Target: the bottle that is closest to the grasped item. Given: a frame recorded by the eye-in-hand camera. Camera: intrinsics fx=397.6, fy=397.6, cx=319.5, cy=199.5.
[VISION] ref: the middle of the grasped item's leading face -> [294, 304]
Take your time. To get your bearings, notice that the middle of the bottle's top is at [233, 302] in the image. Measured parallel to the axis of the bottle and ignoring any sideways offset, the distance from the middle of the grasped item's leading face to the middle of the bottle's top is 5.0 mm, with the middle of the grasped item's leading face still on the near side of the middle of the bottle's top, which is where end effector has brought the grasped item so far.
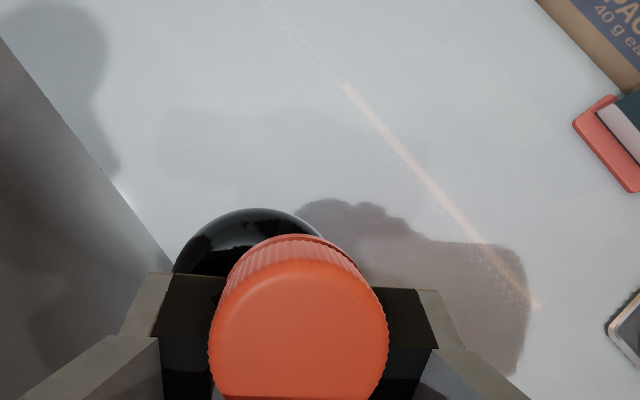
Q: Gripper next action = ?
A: Swing the grasped item's tail end 3° left and 15° up in the image, pivoting on its leading end. Move the grasped item 13.4 mm left. Then slide it straight on.
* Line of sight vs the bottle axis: 9°
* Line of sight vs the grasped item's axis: 20°
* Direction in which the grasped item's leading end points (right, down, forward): [-0.11, -0.08, 0.99]
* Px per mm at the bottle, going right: 4.6
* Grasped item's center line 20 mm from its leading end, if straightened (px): [294, 315]
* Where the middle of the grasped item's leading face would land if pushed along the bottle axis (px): [294, 302]
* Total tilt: 15°
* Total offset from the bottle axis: 13.4 mm
